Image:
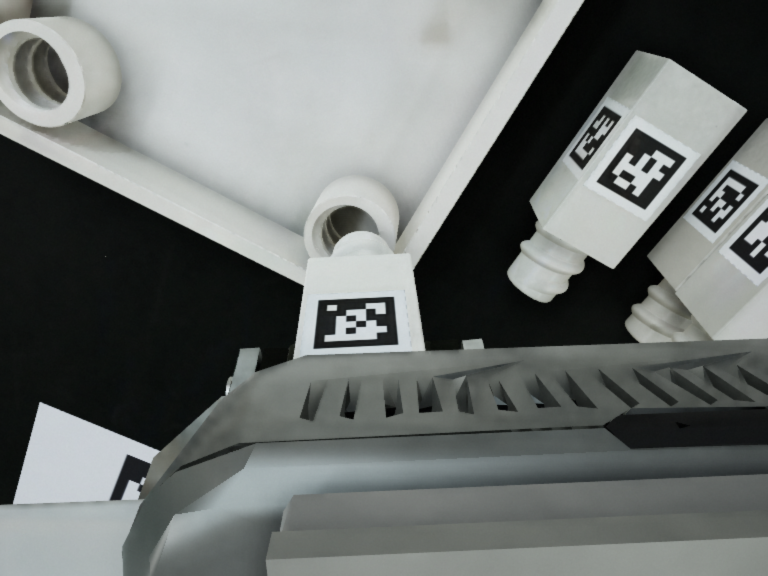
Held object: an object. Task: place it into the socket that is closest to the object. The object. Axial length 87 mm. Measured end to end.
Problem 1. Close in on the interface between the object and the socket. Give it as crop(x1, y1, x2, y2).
crop(230, 150, 470, 390)
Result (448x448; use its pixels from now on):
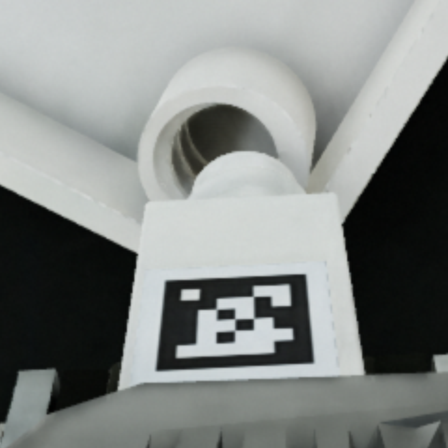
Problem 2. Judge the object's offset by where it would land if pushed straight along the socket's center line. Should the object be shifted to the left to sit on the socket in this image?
Yes
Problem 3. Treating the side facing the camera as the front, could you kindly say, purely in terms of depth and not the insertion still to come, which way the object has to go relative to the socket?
Toward the front
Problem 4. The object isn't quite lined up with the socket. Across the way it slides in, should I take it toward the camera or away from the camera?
toward
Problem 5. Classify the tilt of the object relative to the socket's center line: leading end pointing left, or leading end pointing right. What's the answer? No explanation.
left
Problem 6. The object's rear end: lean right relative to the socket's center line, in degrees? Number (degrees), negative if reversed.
8
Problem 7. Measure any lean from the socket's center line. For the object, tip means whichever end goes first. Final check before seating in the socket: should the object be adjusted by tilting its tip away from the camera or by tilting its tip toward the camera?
It should be adjusted by tilting its tip 4° away from the camera.
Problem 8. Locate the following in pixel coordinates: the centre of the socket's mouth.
[218, 163]
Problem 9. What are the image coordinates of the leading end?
[245, 196]
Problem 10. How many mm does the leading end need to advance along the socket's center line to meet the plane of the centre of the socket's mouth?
4.4 mm
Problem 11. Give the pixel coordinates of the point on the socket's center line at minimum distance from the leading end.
[214, 172]
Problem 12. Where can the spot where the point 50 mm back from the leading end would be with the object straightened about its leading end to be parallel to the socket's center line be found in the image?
[207, 340]
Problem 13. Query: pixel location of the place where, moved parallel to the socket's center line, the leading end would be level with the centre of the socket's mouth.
[248, 186]
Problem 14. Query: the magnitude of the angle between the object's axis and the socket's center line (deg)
9°
